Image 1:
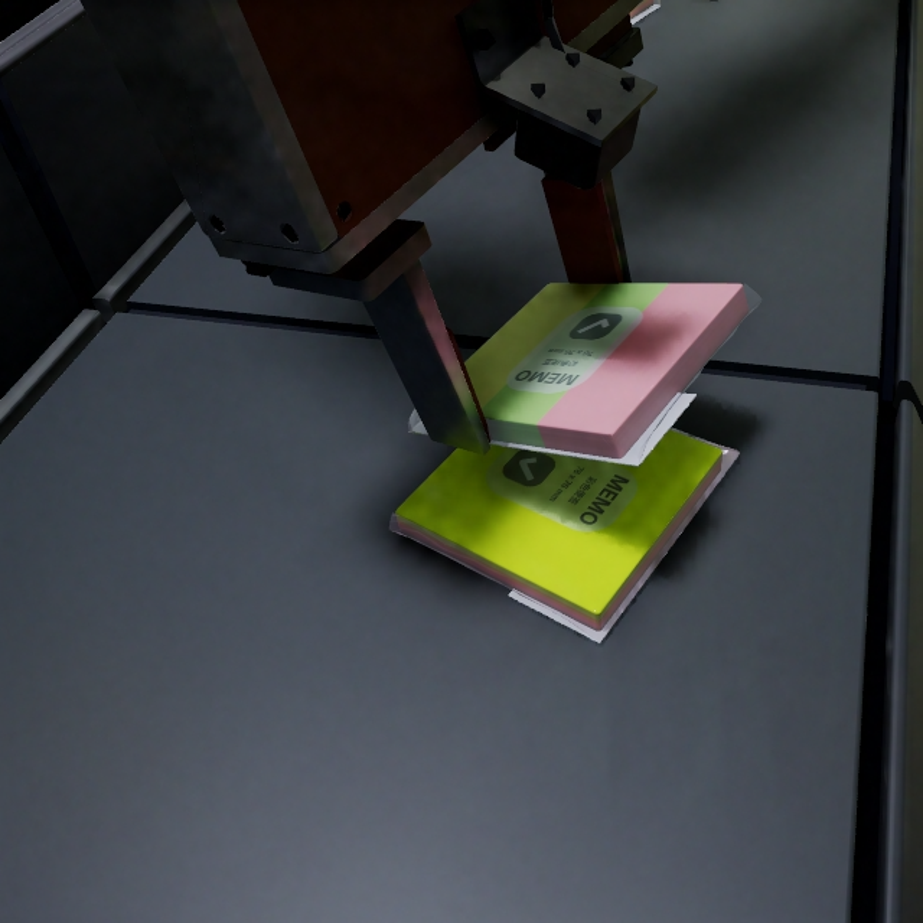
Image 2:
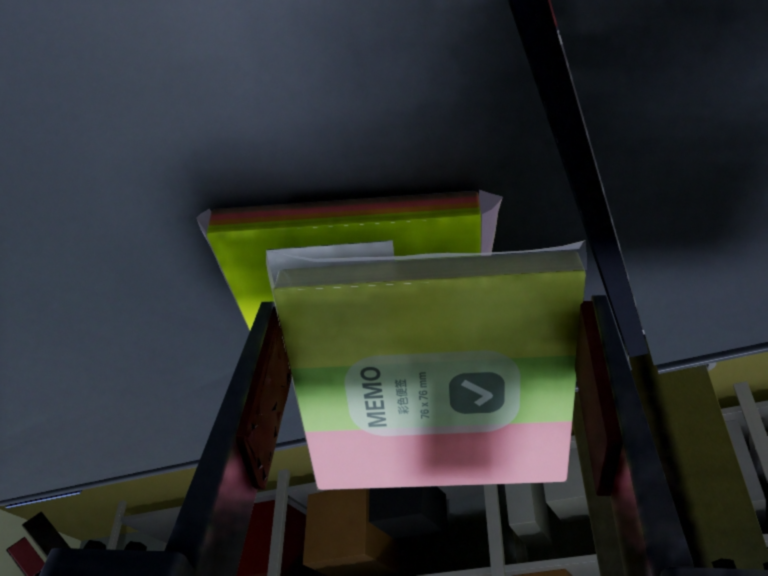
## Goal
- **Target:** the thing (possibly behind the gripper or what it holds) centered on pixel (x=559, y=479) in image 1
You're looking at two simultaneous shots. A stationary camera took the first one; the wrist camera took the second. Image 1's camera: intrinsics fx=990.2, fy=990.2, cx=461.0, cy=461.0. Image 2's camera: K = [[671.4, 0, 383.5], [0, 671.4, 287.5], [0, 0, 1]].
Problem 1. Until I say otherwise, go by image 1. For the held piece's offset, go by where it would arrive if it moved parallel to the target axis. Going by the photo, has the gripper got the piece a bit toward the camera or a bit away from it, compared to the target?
A bit away from the camera, 19.9 mm.
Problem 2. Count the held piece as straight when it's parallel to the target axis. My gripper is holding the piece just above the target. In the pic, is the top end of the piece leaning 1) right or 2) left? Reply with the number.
2
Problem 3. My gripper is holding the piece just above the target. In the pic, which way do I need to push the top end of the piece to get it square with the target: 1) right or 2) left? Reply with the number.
1
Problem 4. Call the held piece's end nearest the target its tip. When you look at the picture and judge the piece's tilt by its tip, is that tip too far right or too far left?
The tip is too far right.
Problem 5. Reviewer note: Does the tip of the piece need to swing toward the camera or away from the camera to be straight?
The tip needs to swing 10° away from the camera.
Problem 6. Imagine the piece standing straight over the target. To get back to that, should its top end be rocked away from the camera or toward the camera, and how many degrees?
Toward the camera, 10 degrees.
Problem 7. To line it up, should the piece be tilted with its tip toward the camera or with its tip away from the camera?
Tilt it 10° with its tip away from the camera.
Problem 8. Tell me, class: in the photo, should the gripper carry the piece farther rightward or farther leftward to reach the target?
It should carry it farther leftward.
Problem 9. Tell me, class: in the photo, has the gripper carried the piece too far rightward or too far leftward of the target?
It has carried it too far rightward.
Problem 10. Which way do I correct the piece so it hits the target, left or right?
left
